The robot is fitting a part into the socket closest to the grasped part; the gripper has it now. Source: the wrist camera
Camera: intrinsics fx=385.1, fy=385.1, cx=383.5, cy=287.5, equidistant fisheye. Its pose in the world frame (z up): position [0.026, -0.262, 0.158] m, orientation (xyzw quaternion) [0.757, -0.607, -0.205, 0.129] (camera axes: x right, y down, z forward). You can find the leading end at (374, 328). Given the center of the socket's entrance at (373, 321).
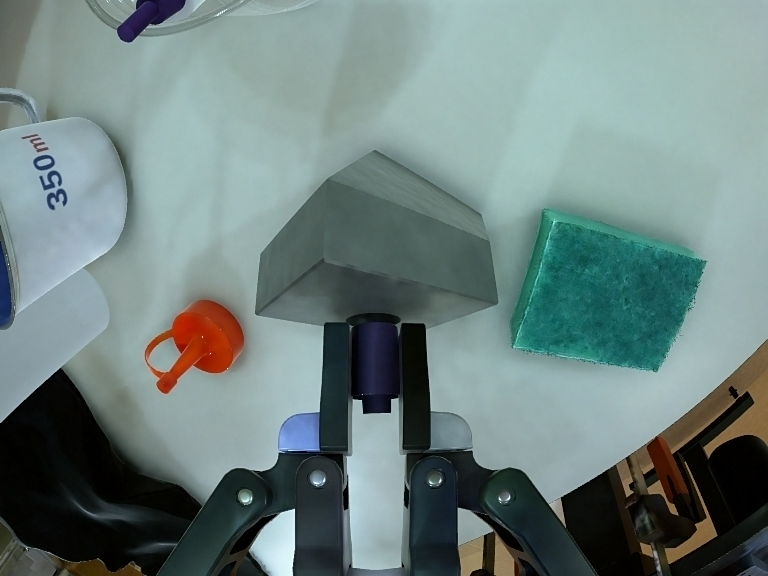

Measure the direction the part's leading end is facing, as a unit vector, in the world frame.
[0.62, 0.27, -0.74]
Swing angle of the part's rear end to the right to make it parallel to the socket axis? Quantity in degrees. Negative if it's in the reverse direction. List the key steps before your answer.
Leading end at (374, 328)
20 mm back along its center line: (376, 388)
If it were straight, that would be at (375, 388)
The difference has a component of 0.5 px to the right
At about 3.14 px/mm, that's 0.5 / 3.14 = 0.2 mm
Its rear end leans asin(0.2 / 20) = 1° that way, so its leading end points to the left
So: -1
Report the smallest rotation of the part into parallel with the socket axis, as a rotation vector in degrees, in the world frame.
[0, -1, -1]
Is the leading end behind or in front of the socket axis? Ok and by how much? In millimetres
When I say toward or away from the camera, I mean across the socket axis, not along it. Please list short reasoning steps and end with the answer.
Leading end at (374, 328), socket at (373, 321)
Gap along the axis ≈ 3.2 mm
Pushed straight in, it lands at (374, 319)
Its miss has a component of 1.9 px toward the viewer
Scale that way ≈ 0.82 px/mm
Offset = 1.9 / 0.82 = 2.3 mm
So: in front, 2.3 mm
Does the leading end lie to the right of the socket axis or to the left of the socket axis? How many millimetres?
right, 0.3 mm
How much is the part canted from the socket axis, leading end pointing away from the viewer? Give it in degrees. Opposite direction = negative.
1
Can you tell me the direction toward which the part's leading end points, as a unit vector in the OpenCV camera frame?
[-0.04, -0.93, 0.37]
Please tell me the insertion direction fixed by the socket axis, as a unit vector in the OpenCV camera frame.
[-0.03, -0.93, 0.36]
